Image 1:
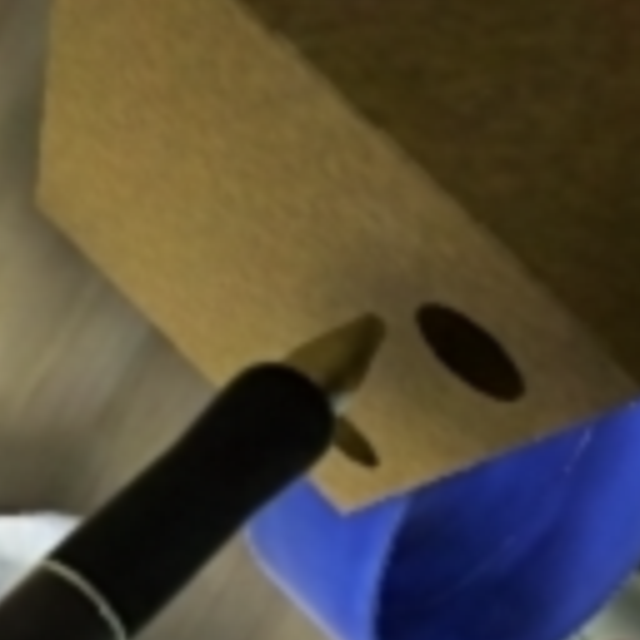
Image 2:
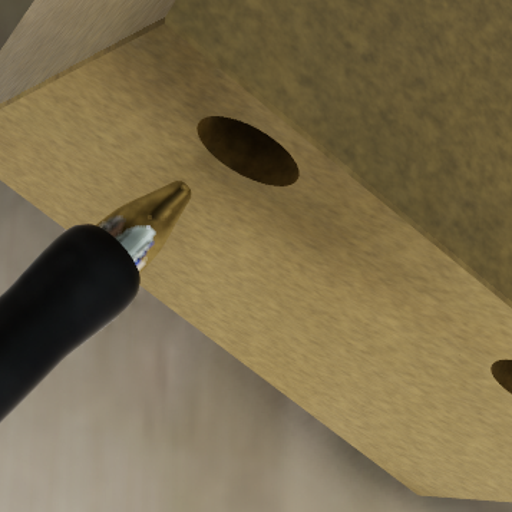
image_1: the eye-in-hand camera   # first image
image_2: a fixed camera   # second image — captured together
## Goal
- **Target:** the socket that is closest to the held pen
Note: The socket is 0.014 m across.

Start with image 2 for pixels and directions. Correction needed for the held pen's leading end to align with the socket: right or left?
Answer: right
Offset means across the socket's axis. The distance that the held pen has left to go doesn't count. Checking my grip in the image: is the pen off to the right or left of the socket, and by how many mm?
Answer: Left, 4.6 mm
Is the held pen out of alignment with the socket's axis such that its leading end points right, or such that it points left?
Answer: right
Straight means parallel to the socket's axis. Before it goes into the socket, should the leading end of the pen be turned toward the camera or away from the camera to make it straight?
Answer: toward
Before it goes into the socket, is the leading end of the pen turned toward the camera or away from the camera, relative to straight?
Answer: away
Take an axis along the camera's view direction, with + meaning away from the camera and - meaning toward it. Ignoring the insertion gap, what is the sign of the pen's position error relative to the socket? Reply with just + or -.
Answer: +
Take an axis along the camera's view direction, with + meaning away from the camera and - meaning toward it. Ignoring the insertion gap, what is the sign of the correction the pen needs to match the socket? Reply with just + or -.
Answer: -
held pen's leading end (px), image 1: (376, 323)
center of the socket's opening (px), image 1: (468, 353)
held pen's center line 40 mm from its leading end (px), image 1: (123, 564)
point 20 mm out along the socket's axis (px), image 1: (332, 479)
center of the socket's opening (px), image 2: (247, 151)
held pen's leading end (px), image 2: (184, 188)
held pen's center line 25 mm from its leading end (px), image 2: (47, 313)
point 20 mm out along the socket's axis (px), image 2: (171, 285)
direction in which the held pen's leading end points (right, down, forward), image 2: [0.67, -0.58, 0.45]
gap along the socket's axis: 5.3 mm
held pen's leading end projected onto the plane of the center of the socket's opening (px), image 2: (203, 155)
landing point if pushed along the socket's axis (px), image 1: (412, 290)
